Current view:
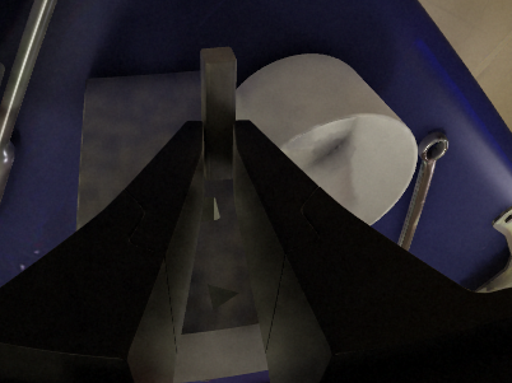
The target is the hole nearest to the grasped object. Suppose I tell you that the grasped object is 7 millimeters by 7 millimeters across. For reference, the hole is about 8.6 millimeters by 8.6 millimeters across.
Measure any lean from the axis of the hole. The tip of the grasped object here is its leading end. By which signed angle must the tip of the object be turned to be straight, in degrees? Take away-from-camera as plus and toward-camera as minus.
+4°

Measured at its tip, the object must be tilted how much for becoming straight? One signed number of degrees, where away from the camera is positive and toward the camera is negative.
+4°

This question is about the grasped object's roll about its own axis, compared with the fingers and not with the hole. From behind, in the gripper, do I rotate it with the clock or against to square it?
with

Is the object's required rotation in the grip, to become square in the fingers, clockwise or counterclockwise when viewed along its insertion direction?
Clockwise

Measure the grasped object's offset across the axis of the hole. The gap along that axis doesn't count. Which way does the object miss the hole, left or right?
right

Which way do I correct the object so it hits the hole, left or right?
left

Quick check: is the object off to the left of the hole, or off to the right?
It's off to the right.
